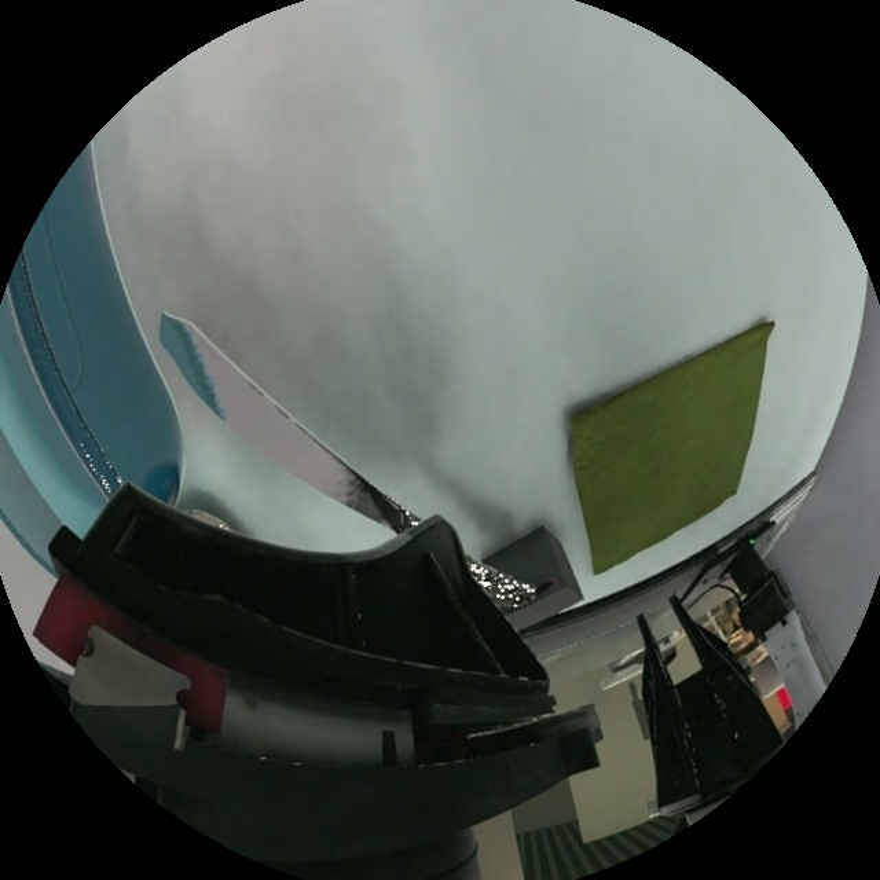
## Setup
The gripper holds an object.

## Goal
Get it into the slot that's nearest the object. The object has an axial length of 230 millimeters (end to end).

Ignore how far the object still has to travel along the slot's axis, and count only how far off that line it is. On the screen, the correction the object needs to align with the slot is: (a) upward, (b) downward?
(a) upward
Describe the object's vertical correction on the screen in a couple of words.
Move it up
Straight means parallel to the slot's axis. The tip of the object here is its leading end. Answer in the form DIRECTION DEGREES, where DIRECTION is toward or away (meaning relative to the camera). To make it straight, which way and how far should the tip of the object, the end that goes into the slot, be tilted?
away 2
